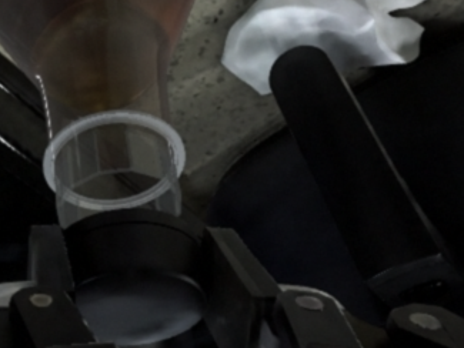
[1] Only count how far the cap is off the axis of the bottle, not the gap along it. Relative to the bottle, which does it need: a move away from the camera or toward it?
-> toward
